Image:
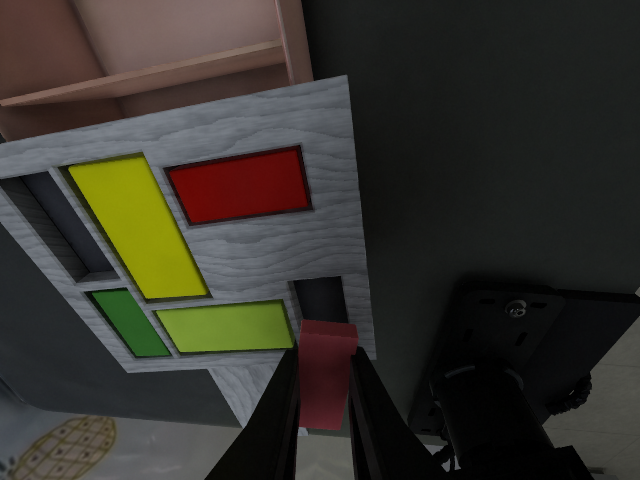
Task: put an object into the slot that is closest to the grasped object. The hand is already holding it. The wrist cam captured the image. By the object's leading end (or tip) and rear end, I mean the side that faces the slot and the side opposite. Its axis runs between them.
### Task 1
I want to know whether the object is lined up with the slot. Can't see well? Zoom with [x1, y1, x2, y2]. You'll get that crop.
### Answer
[220, 240, 460, 480]
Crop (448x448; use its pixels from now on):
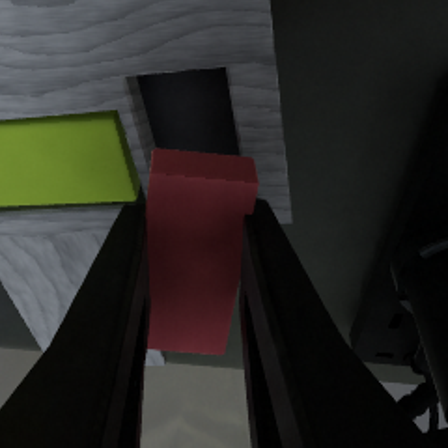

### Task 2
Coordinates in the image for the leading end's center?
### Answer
(190, 240)

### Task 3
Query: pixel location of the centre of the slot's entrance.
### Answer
(192, 151)

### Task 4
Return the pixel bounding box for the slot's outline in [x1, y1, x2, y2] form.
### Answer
[122, 67, 251, 218]

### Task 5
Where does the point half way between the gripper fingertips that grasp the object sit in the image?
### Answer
(194, 221)

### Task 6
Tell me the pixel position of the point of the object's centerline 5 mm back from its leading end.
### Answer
(190, 261)

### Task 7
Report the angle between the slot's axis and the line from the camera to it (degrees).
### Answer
47 degrees

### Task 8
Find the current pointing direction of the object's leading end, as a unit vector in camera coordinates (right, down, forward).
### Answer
[0.00, -0.34, 0.94]

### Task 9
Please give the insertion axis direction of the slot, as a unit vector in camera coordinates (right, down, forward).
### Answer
[0.06, -0.51, 0.86]

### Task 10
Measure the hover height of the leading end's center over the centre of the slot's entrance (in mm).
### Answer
19.9 mm

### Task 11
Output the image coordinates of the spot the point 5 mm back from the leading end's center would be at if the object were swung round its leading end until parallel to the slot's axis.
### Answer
(188, 264)

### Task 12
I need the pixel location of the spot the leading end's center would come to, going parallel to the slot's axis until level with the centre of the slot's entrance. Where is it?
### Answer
(194, 162)

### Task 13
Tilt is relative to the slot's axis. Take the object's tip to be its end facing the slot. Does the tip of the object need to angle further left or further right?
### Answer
Further right

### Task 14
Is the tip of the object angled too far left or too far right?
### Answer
Too far left

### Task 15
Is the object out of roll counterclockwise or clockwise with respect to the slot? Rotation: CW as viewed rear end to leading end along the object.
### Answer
clockwise

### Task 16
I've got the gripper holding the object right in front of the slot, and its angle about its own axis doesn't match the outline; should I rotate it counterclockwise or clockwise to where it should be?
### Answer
Rotate it 16° counterclockwise.

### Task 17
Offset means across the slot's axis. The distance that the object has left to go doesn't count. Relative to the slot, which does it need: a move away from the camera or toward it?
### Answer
toward

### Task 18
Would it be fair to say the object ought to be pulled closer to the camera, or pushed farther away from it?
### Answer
pulled

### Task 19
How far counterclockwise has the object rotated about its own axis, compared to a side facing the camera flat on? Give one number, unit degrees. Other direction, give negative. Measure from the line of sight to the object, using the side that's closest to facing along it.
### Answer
-7

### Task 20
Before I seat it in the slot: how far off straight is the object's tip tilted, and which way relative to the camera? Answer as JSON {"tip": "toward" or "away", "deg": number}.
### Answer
{"tip": "away", "deg": 11}

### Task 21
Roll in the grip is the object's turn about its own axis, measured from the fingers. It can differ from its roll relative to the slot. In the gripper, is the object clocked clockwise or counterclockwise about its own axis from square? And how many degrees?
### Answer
clockwise, 7 degrees
